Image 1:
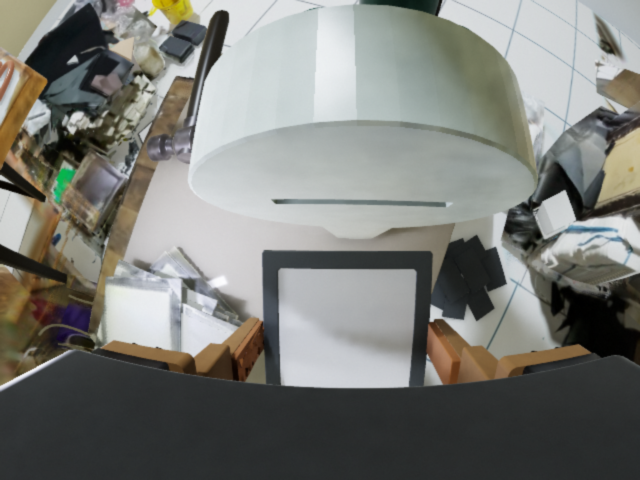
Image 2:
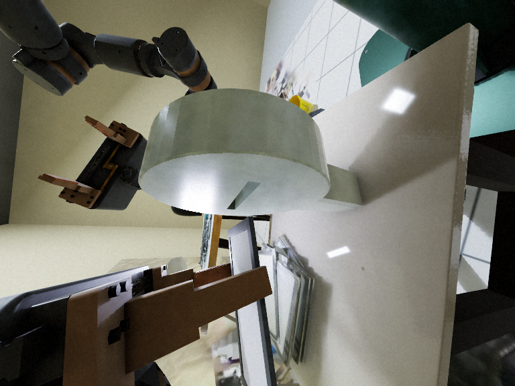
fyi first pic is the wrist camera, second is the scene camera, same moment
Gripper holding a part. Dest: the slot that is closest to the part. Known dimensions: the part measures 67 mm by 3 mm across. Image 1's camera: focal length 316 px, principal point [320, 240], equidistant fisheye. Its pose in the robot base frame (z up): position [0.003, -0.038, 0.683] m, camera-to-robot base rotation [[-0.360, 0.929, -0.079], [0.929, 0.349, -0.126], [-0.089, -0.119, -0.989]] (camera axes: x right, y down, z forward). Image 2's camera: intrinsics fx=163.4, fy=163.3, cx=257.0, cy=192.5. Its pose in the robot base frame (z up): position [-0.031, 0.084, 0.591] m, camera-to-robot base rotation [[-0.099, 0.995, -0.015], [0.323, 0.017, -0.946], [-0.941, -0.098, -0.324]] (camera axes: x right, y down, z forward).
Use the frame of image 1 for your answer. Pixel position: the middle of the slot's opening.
[362, 202]
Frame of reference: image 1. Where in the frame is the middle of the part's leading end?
[347, 250]
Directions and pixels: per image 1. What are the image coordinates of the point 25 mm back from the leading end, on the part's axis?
[346, 314]
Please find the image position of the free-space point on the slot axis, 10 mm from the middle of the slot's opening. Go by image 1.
[362, 227]
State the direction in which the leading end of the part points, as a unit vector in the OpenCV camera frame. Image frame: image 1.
[0.00, -1.00, -0.02]
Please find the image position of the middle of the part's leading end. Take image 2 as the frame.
[237, 224]
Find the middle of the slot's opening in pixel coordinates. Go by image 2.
[239, 199]
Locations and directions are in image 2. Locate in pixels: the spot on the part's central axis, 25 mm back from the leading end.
[241, 258]
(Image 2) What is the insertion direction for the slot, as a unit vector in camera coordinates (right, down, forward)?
[-0.02, -0.94, 0.33]
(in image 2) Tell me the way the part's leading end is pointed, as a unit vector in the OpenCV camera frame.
[-0.15, -0.94, 0.29]
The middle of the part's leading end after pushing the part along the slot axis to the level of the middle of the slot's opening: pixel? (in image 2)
[238, 201]
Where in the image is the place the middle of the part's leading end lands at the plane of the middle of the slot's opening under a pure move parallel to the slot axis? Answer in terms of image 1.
[348, 202]
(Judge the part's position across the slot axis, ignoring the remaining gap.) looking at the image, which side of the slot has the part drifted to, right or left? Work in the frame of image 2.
left
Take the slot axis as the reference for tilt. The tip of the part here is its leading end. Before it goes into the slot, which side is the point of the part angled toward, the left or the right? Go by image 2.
It's angled toward the left.
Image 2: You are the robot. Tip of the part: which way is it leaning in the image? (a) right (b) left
b
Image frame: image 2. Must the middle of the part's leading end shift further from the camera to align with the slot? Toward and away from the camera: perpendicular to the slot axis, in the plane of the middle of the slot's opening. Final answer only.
No
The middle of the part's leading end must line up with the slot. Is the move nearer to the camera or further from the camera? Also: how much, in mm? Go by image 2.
5.5 mm nearer
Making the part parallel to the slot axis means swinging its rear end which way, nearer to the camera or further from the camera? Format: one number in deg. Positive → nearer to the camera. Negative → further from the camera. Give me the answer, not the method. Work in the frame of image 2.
1.1
